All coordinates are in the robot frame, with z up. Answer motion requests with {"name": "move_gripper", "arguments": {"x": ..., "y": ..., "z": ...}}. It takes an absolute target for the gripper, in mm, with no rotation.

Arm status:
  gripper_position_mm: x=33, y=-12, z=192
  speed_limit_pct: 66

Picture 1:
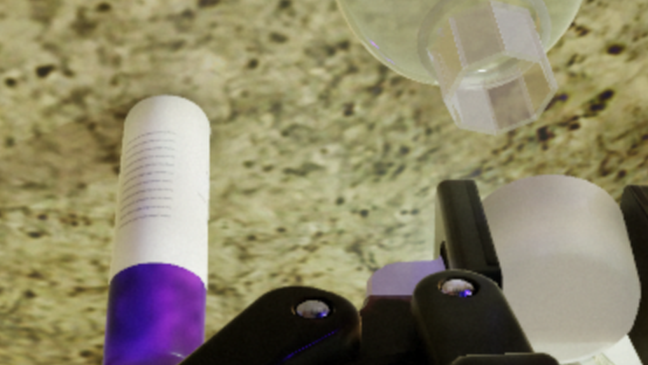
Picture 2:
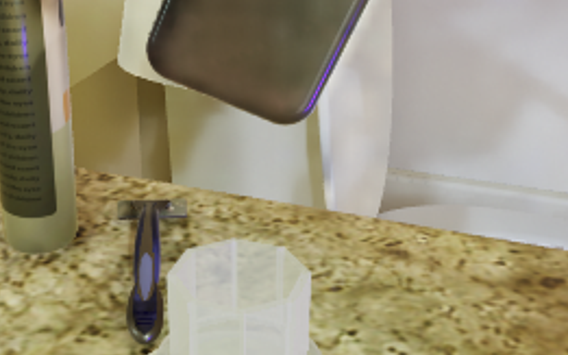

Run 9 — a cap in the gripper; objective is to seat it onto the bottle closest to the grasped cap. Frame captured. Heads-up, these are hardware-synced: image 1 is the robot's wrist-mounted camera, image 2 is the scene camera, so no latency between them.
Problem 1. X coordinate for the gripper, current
33
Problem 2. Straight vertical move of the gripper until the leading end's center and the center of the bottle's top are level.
{"name": "move_gripper", "arguments": {"x": 33, "y": -12, "z": 158}}
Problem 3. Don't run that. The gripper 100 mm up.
{"name": "move_gripper", "arguments": {"x": 33, "y": -12, "z": 292}}
